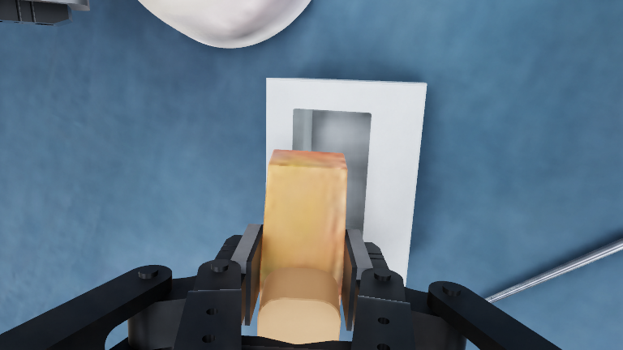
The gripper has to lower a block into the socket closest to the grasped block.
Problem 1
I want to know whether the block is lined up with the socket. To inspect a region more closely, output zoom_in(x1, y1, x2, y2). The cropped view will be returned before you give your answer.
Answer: zoom_in(130, 30, 450, 350)
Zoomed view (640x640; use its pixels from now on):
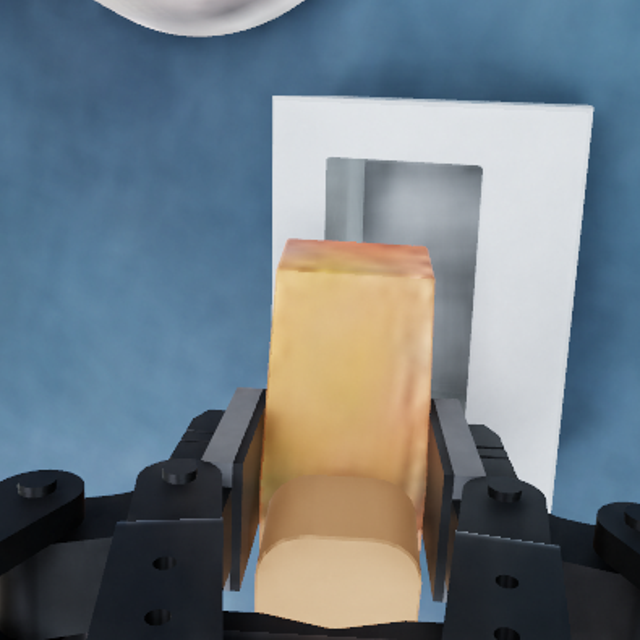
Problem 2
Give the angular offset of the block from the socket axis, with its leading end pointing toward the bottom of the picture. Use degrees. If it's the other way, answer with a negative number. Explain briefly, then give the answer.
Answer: Leading end at (349, 371)
50 mm back along its center line: (342, 504)
If it were straight, that would be at (266, 471)
The difference has a component of 29.0 px toward the bottom of the picture
At about 5.38 px/mm, that's 29.0 / 5.38 = 5.4 mm
Its tail end leans asin(5.4 / 50) = 6° that way, so its leading end points toward the top of the picture
So: -6
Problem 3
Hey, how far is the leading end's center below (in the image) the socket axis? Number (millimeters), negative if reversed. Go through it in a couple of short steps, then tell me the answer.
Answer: Leading end at (349, 371), socket at (396, 306)
Gap along the axis ≈ 8.7 mm
Pushed straight in, it lands at (359, 359)
Its miss has a component of 56.1 px toward the bottom of the picture
Scale that way ≈ 4.05 px/mm
Offset = 56.1 / 4.05 = 13.9 mm
So: 13.9
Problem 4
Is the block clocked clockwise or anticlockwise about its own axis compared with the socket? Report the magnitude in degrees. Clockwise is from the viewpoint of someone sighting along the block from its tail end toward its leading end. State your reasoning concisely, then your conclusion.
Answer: Across its leading end, its midline runs from (282, 367) to (416, 375)
Matched to the socket, that would run from (282, 370) to (416, 373)
So it's rolled about 2° clockwise
So: 2 degrees clockwise
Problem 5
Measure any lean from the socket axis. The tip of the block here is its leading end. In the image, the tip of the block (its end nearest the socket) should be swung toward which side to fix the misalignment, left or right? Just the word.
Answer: right
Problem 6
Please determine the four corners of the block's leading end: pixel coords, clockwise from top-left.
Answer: (285, 238), (428, 246), (405, 489), (279, 482)
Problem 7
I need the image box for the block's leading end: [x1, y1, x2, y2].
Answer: [279, 238, 428, 489]
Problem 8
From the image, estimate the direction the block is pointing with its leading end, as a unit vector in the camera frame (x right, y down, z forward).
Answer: [0.01, -0.35, 0.94]
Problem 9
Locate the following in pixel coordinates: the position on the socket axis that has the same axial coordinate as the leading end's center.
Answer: (387, 316)
